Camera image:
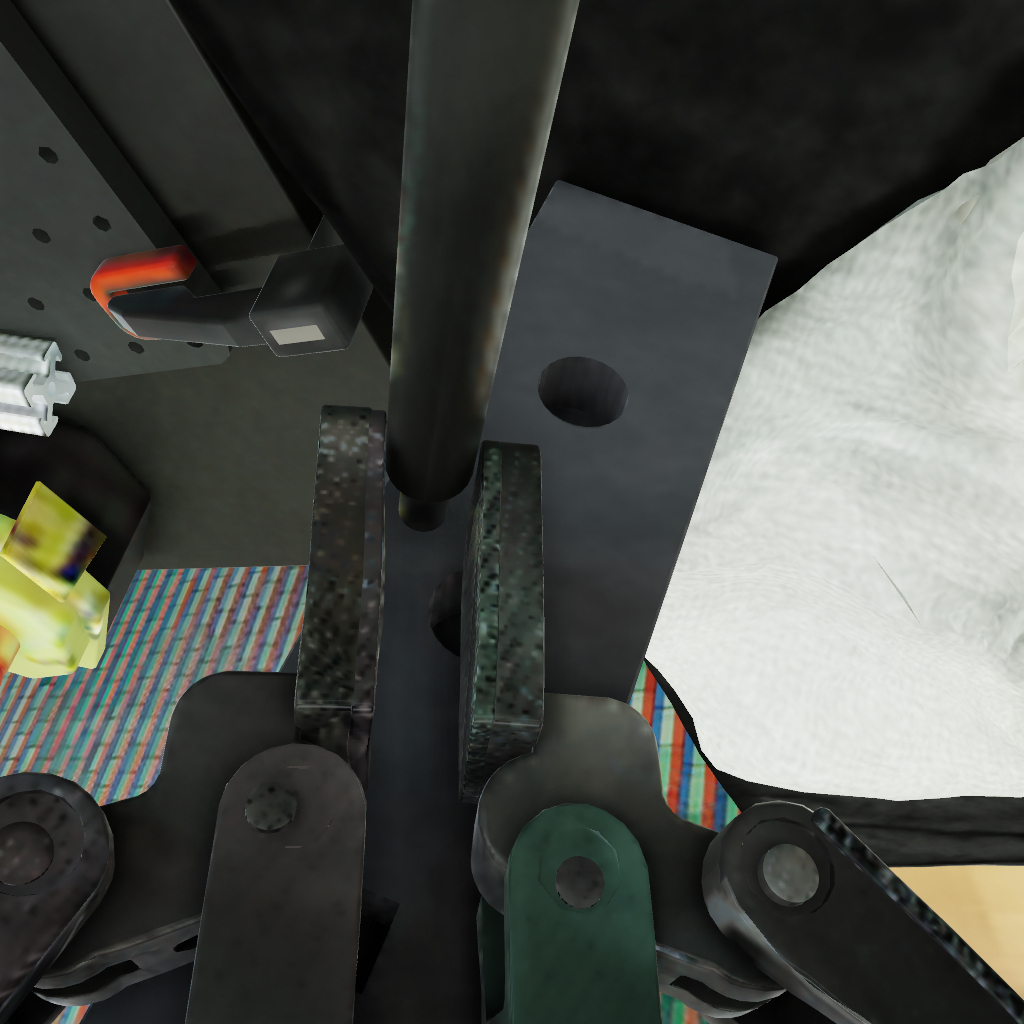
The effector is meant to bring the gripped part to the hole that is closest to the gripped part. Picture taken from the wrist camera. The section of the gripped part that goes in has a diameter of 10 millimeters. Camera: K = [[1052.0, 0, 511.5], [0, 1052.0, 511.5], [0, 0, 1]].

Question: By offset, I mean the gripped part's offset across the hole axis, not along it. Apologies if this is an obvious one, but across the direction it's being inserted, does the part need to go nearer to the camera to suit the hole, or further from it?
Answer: nearer
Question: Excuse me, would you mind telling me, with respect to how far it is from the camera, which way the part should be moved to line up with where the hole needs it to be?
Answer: Nearer the camera
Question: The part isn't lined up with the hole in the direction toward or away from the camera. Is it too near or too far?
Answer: Too far
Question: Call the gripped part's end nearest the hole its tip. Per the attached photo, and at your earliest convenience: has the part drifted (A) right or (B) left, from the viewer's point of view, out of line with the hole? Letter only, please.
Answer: B
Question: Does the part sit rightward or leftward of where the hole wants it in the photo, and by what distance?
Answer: Leftward, 9.7 mm
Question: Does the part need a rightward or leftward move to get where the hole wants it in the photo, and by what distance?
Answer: Rightward, 9.7 mm
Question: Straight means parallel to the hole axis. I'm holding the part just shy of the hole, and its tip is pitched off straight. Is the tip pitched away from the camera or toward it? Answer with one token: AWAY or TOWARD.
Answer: AWAY
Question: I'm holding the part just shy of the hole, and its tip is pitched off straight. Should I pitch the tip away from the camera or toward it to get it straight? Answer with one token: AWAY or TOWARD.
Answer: TOWARD
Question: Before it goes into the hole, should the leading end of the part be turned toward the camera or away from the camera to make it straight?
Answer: toward
